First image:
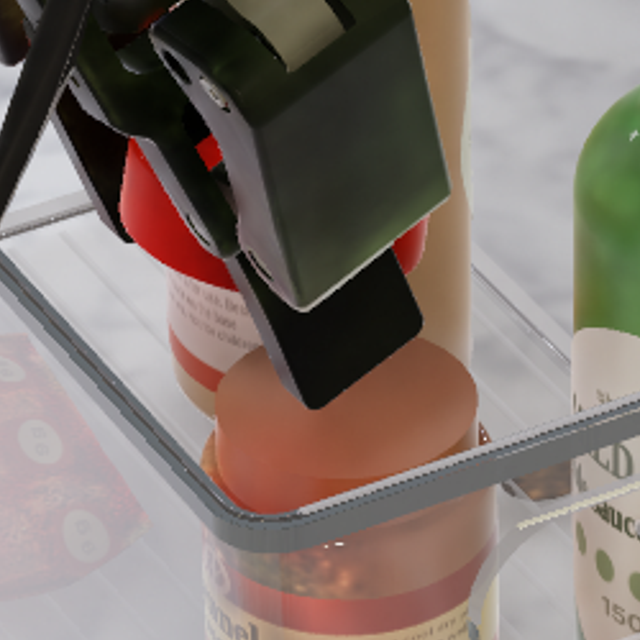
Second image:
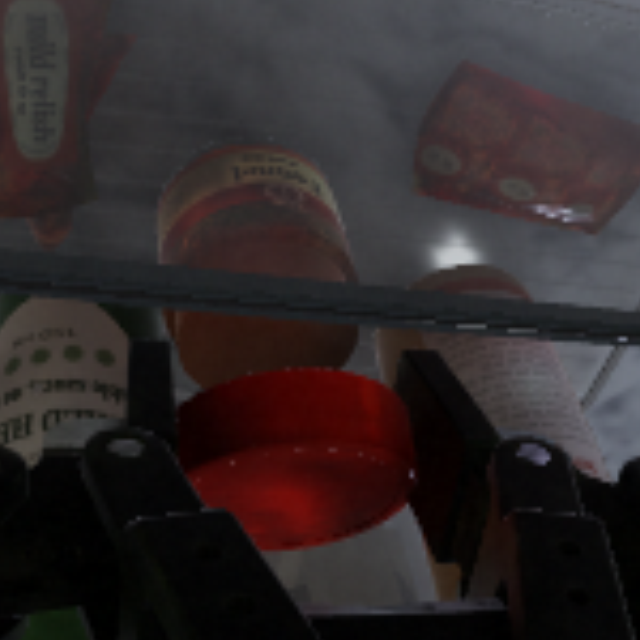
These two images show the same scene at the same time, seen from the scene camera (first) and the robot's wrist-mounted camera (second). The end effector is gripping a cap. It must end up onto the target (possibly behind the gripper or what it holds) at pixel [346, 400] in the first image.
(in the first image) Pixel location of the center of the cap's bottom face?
(272, 226)
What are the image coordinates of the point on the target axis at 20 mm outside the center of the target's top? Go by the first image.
(343, 290)
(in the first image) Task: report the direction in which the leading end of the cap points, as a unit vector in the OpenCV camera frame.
[-0.15, 0.86, 0.48]
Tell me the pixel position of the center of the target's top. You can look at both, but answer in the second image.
(268, 341)
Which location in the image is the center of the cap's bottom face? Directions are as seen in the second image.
(282, 437)
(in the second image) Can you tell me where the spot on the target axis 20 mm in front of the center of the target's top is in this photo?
(281, 410)
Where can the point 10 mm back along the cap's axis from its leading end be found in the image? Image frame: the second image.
(288, 488)
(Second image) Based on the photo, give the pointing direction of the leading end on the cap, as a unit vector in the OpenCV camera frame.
[0.02, -0.76, 0.65]
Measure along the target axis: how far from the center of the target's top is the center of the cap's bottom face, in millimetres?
40 mm
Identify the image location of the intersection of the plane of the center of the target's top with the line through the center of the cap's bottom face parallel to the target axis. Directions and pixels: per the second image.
(256, 288)
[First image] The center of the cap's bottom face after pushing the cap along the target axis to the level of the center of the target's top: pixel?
(280, 450)
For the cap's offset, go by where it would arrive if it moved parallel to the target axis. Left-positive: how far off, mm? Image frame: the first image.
10 mm
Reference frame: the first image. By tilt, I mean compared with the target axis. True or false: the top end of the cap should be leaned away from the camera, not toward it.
False
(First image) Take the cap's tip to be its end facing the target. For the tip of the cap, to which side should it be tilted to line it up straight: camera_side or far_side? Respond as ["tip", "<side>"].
["tip", "far_side"]
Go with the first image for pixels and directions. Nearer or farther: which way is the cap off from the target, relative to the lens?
Nearer
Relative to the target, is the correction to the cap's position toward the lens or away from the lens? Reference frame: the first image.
Away from the lens
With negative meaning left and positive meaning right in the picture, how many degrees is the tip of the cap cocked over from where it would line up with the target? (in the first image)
-9.1°
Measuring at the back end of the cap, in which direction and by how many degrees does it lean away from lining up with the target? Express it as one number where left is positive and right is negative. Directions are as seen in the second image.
+2.7°
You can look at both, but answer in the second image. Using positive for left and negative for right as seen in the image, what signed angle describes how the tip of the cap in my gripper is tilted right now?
-2.7°
